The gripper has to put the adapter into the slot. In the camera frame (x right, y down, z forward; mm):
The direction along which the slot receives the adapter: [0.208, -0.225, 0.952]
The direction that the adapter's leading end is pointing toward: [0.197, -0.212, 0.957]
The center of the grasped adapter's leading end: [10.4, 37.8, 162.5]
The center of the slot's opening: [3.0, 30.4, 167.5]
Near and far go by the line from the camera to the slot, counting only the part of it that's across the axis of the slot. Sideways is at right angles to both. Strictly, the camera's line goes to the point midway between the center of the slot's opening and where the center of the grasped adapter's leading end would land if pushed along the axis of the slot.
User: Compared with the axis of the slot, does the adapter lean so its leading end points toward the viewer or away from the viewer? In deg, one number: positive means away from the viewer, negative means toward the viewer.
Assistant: +1
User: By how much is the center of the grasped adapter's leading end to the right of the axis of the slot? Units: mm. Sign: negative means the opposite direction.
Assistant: +10.1
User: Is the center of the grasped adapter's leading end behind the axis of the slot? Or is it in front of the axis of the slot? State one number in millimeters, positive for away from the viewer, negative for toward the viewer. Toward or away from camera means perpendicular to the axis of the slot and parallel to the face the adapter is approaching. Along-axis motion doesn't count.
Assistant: +2.8
